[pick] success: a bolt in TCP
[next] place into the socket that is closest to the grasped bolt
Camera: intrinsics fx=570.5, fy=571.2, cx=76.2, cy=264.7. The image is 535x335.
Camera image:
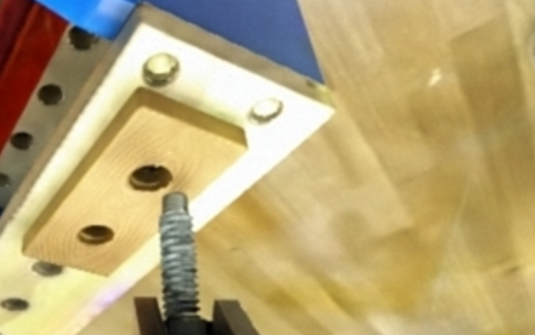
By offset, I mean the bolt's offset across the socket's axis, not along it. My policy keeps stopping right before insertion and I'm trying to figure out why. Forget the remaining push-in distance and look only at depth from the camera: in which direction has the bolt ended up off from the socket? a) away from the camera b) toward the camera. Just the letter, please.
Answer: a
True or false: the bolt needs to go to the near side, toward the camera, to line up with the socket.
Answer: True
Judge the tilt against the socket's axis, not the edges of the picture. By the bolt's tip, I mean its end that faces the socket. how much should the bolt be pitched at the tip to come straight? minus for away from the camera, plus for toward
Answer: -14°
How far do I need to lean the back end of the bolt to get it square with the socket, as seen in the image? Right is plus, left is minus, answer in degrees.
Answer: 3°
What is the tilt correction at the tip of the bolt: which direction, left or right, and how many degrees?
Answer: Left, 3°
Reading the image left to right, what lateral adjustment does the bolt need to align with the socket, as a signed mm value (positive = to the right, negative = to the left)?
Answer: -7.1 mm
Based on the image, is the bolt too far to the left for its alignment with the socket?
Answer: No
